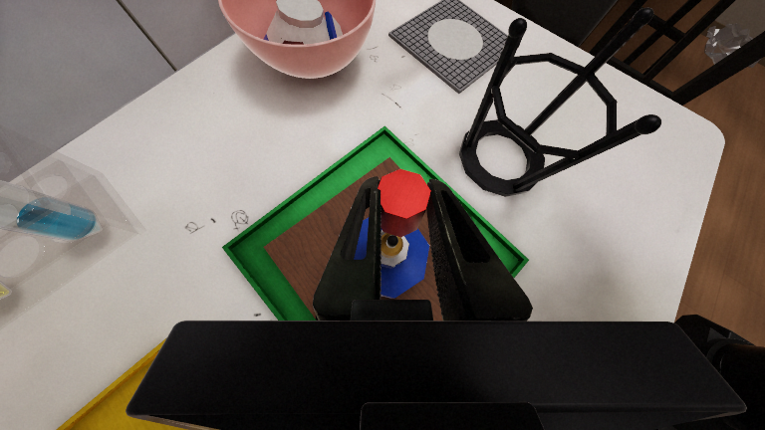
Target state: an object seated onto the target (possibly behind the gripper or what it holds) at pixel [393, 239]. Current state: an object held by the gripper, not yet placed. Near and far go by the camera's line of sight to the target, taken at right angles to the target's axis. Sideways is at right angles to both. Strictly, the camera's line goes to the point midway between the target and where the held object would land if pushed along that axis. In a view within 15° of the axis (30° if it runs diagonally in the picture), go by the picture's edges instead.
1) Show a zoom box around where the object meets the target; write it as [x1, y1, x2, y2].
[350, 180, 450, 280]
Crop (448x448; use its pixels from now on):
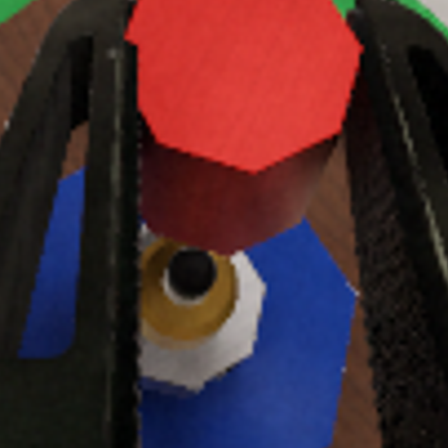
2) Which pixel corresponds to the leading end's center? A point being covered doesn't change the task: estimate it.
(217, 158)
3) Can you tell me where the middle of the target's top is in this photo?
(193, 268)
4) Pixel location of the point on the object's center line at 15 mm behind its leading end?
(228, 106)
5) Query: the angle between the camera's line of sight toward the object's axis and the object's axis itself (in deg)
23
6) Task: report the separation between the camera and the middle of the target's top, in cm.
15.4 cm
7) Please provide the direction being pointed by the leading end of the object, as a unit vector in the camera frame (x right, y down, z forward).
[-0.02, 0.39, 0.92]
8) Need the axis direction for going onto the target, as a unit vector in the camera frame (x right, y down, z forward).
[-0.07, 0.32, 0.95]
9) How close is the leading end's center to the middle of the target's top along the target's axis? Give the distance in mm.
Unclear when looking along the axis: about 17 to 33 mm. A side view would help.
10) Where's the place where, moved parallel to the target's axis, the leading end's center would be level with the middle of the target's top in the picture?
(200, 201)
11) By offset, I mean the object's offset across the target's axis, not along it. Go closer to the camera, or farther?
Closer.
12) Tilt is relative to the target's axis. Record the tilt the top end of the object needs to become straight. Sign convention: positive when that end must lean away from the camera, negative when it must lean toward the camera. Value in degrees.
-3°
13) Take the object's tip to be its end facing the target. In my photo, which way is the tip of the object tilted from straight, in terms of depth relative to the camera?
Toward the camera
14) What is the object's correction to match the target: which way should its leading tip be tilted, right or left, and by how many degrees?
Left, 4 degrees
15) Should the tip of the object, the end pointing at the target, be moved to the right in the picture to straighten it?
No
